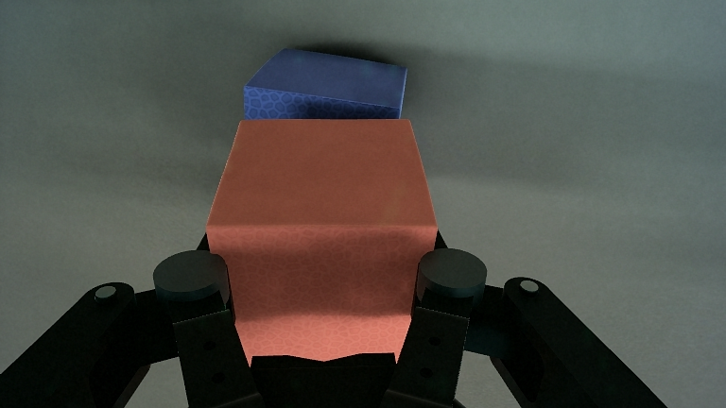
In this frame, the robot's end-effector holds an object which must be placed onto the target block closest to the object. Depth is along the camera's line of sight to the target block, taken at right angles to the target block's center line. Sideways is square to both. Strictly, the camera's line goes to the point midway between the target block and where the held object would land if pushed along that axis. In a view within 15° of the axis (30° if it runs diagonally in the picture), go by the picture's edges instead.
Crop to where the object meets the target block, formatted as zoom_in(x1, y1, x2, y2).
zoom_in(120, 28, 500, 408)
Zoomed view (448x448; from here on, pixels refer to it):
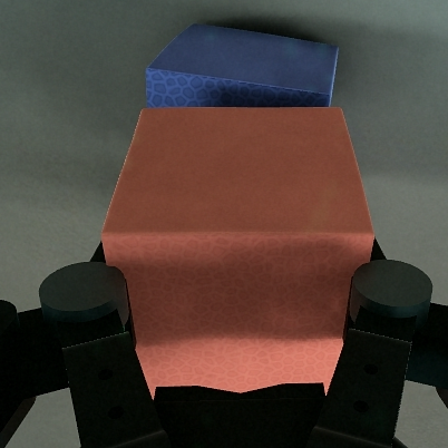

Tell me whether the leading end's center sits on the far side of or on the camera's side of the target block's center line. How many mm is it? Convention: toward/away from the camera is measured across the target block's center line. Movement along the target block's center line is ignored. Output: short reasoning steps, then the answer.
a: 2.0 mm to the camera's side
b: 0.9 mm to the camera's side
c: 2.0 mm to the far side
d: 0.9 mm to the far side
Leading end at (241, 187), target block at (231, 165)
Gap along the axis ≈ 9.7 mm
Pushed straight on, it lands at (246, 174)
Its miss has a component of 2.2 px away from the camera
Scale that way ≈ 2.55 px/mm
Offset = 2.2 / 2.55 = 0.9 mm
Answer: d

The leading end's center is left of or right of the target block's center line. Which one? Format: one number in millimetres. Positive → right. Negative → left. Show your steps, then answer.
Leading end at (241, 187), target block at (231, 165)
Gap along the axis ≈ 9.7 mm
Pushed straight on, it lands at (246, 174)
Its miss has a component of 17.7 px right
Scale that way ≈ 2.93 px/mm
Offset = 17.7 / 2.93 = 6.0 mm
Answer: 6.0

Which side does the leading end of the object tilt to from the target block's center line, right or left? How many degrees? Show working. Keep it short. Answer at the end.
Leading end at (241, 187)
50 mm back along its center line: (241, 298)
If it were straight, that would be at (203, 279)
The difference has a component of 42.6 px right
At about 3.84 px/mm, that's 42.6 / 3.84 = 11.1 mm
Its tail end leans asin(11.1 / 50) = 13° that way, so its leading end points left
Answer: left, 13°

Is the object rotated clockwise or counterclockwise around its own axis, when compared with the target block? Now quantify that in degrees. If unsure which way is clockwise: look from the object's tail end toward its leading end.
counterclockwise, 3°

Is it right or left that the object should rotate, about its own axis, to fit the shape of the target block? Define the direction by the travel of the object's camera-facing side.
right

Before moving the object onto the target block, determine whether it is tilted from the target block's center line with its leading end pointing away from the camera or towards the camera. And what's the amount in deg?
towards, 2°
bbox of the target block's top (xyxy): [144, 66, 331, 251]
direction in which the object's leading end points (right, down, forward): [-0.06, -0.61, 0.79]
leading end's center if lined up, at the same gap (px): (225, 178)
